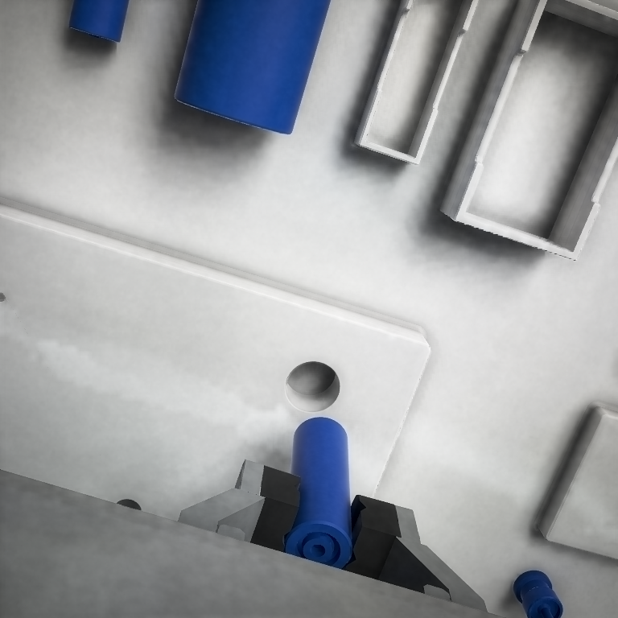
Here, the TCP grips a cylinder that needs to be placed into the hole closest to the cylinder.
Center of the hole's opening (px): (312, 387)
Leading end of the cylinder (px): (320, 440)
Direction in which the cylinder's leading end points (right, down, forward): [0.03, -0.36, 0.93]
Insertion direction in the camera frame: [-0.05, -0.28, 0.96]
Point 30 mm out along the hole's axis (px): (318, 429)
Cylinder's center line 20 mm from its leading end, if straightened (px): (325, 473)
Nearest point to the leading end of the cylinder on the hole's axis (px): (315, 407)
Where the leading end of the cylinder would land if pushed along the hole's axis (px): (317, 418)
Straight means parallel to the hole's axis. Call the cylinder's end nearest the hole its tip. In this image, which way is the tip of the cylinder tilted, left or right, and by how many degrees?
Right, 5 degrees
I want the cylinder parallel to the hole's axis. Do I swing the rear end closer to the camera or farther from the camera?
Closer
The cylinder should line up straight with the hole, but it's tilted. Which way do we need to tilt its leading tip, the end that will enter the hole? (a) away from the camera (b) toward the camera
a
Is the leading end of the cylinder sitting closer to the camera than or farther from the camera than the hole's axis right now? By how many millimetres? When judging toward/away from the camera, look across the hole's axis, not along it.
11 mm farther
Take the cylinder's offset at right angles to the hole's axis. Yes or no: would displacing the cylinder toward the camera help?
Yes
